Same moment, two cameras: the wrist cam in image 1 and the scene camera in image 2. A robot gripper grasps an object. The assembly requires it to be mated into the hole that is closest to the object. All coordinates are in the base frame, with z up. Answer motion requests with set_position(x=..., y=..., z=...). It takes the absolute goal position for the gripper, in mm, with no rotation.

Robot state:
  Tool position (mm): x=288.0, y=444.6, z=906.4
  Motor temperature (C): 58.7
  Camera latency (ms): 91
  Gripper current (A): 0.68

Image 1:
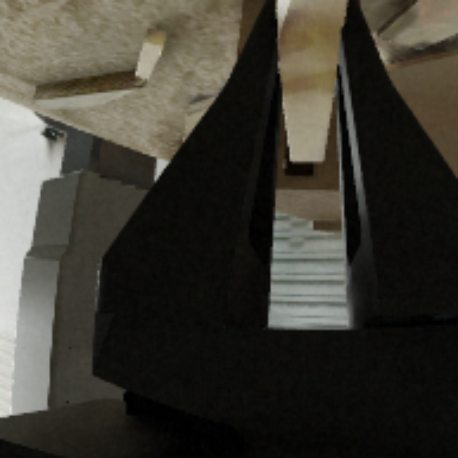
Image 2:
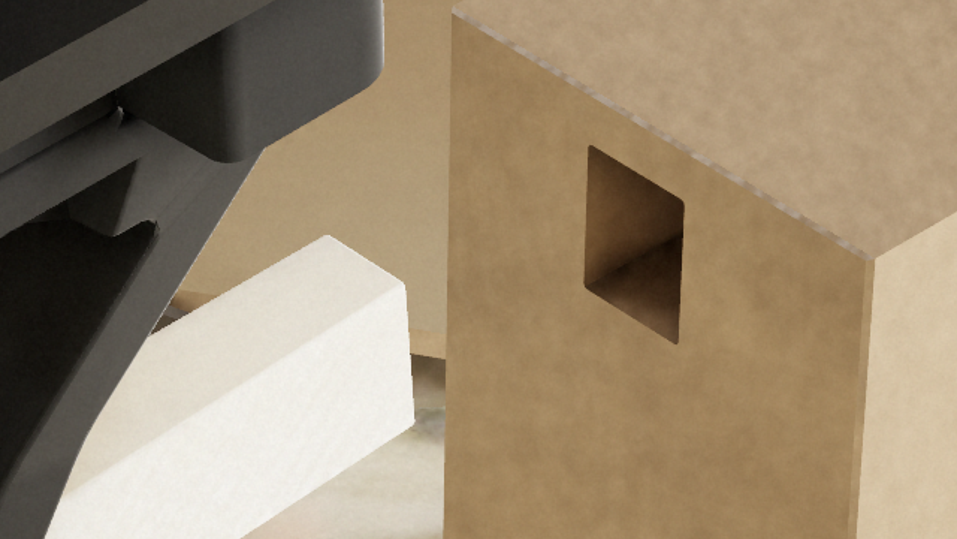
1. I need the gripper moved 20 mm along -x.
set_position(x=268.0, y=444.6, z=906.4)
